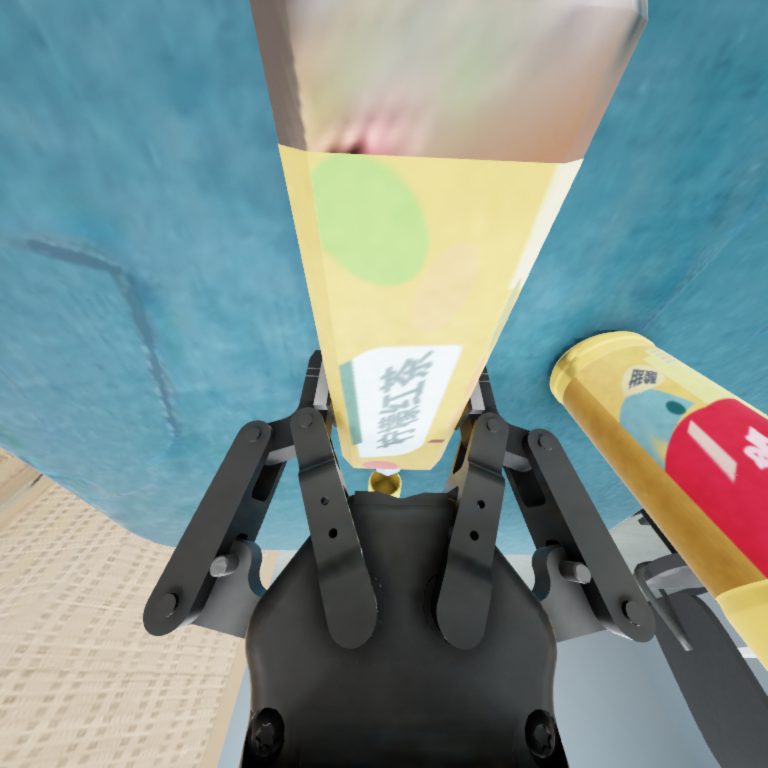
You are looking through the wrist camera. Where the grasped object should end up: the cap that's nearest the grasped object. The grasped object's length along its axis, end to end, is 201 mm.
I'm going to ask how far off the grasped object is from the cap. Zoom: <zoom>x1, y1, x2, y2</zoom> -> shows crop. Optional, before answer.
<zoom>320, 360, 490, 530</zoom>
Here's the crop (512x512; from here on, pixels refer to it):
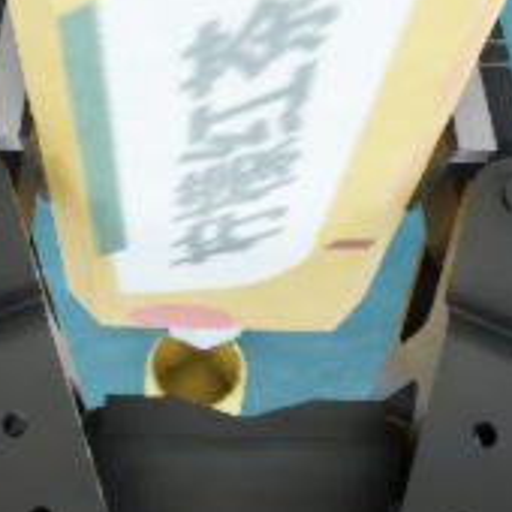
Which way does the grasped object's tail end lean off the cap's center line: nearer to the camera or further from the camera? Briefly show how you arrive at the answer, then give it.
Leading end at (204, 303)
50 mm back along its center line: (215, 203)
If it were straight, that would be at (217, 169)
The difference has a component of 31.6 px nearer to the camera
At about 3.46 px/mm, that's 31.6 / 3.46 = 9.1 mm
Its tail end leans asin(9.1 / 50) = 10° that way, so its leading end points further from the camera
Final answer: nearer
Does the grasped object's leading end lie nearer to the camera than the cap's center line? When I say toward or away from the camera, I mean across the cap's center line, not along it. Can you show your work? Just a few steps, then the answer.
Leading end at (204, 303), cap at (196, 365)
Gap along the axis ≈ 35.6 mm
Pushed straight in, it lands at (197, 376)
Its miss has a component of 10.7 px nearer to the camera
Scale that way ≈ 3.2 px/mm
Offset = 10.7 / 3.2 = 3.3 mm
Final answer: yes
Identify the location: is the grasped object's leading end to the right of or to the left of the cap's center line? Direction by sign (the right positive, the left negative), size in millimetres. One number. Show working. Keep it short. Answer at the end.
Leading end at (204, 303), cap at (196, 365)
Gap along the axis ≈ 35.6 mm
Pushed straight in, it lands at (197, 376)
Its miss has a component of 2.3 px to the right
Scale that way ≈ 3.44 px/mm
Offset = 2.3 / 3.44 = 0.7 mm
Final answer: 0.7
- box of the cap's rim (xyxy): [153, 327, 239, 406]
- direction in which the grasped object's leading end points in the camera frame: [-0.03, 0.65, 0.76]
